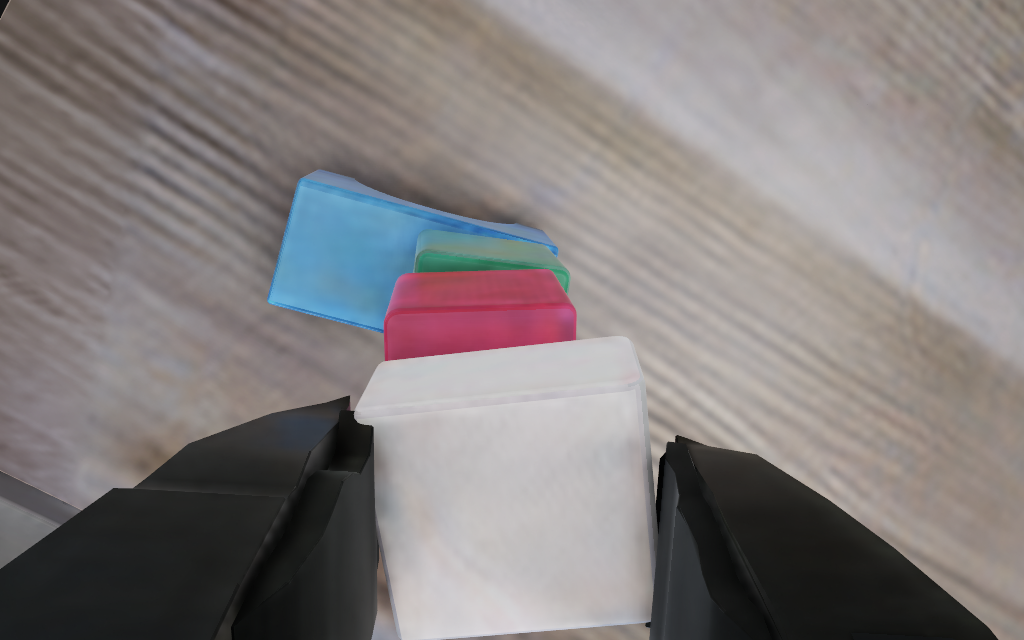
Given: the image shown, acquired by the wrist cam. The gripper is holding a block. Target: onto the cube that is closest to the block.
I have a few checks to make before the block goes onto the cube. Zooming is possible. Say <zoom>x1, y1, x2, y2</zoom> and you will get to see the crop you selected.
<zoom>190, 90, 740, 640</zoom>
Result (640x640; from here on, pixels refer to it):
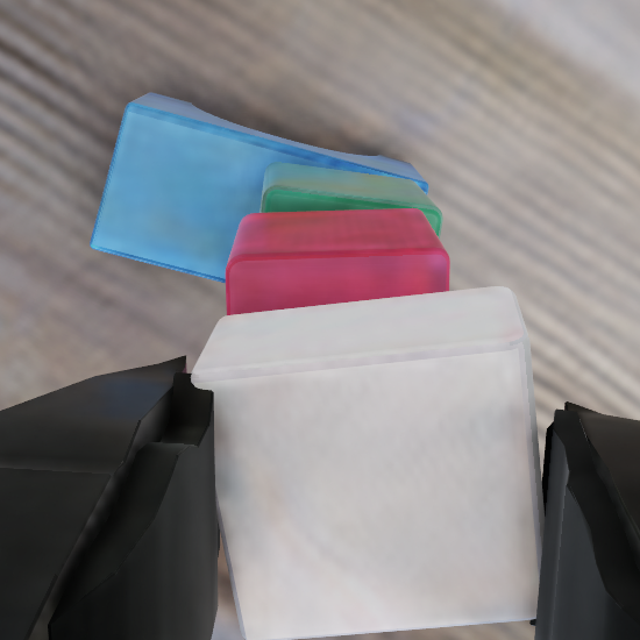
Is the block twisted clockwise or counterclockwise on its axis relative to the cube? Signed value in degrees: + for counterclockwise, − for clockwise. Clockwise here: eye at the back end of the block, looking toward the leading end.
+8
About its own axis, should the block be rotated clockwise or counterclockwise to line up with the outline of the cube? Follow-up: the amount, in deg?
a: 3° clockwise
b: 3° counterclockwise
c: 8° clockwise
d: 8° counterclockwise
c
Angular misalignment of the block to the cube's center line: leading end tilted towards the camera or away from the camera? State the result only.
towards
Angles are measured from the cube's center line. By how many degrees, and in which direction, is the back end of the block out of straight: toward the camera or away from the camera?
3°, away from the camera
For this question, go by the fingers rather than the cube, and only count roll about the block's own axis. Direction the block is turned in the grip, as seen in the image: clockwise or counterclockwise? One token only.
counterclockwise
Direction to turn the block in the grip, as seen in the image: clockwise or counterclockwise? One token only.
clockwise
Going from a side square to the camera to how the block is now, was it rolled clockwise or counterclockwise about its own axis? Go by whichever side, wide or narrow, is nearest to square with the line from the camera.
counterclockwise
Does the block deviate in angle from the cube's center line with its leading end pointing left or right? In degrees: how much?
8° right
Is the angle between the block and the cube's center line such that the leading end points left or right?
right
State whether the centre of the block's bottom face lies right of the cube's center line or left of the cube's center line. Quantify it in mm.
3.3 mm right
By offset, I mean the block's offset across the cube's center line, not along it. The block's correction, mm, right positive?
-3.3 mm
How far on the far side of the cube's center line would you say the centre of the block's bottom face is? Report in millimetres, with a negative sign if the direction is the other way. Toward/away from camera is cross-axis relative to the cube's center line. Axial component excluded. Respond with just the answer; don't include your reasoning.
-1.5
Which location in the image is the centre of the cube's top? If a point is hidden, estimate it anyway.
(340, 363)
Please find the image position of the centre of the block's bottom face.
(381, 425)
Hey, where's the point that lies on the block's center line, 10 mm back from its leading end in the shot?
(377, 473)
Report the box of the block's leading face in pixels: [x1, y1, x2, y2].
[216, 281, 535, 554]
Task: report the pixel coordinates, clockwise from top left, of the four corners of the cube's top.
(223, 254), (452, 249), (447, 464), (232, 472)
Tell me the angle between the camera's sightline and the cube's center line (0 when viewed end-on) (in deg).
20
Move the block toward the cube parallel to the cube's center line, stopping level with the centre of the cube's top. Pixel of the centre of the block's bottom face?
(362, 347)
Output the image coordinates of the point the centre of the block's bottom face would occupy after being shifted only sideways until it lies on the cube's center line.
(352, 444)
